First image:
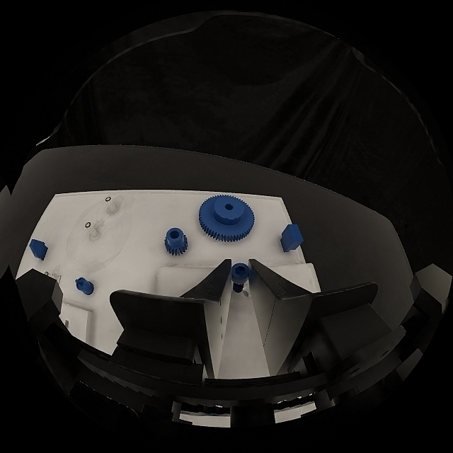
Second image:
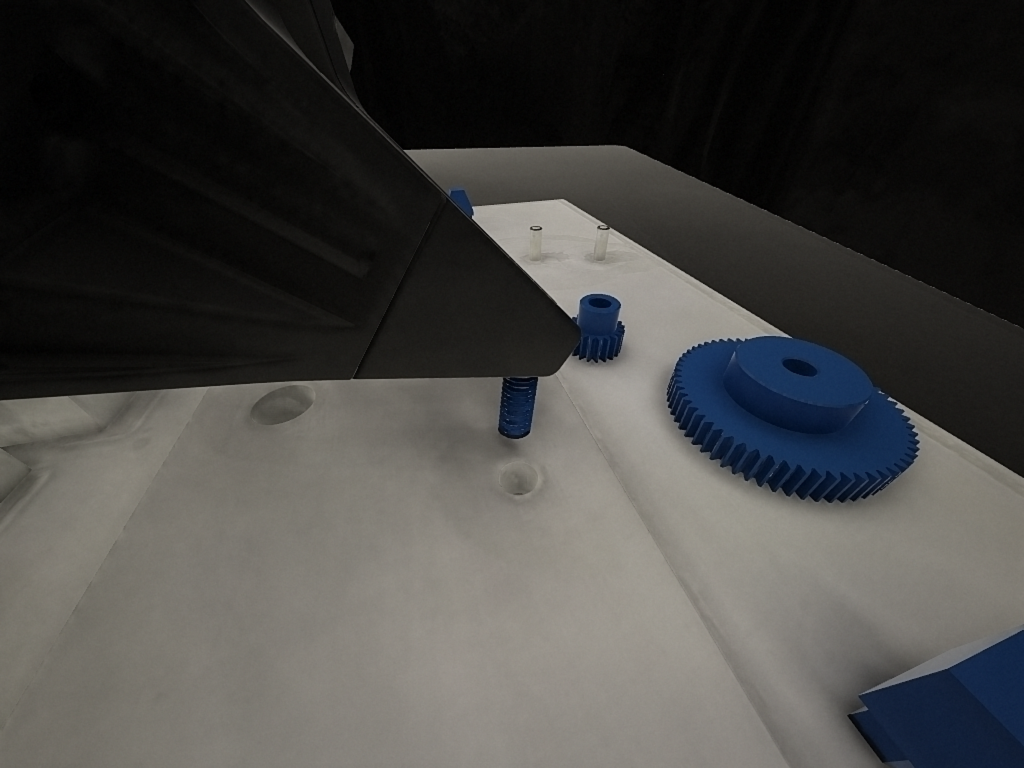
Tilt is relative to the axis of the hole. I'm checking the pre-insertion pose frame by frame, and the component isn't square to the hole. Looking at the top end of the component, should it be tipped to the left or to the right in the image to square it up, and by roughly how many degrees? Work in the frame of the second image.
To the left, about 6.2°
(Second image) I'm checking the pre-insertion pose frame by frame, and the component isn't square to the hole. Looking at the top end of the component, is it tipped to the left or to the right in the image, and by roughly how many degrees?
To the right, about 6.2°
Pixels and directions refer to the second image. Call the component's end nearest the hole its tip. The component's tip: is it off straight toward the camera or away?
Toward, by 10.4°.
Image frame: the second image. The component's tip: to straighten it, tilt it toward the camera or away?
Away, by 10.4°.
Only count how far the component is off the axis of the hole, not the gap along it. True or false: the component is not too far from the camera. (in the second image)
False
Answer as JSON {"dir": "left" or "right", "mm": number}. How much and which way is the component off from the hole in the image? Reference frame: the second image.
{"dir": "left", "mm": 0.8}
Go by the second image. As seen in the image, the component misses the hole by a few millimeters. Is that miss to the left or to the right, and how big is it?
To the left, 0.8 mm
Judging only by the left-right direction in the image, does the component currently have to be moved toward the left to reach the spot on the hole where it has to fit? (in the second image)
No
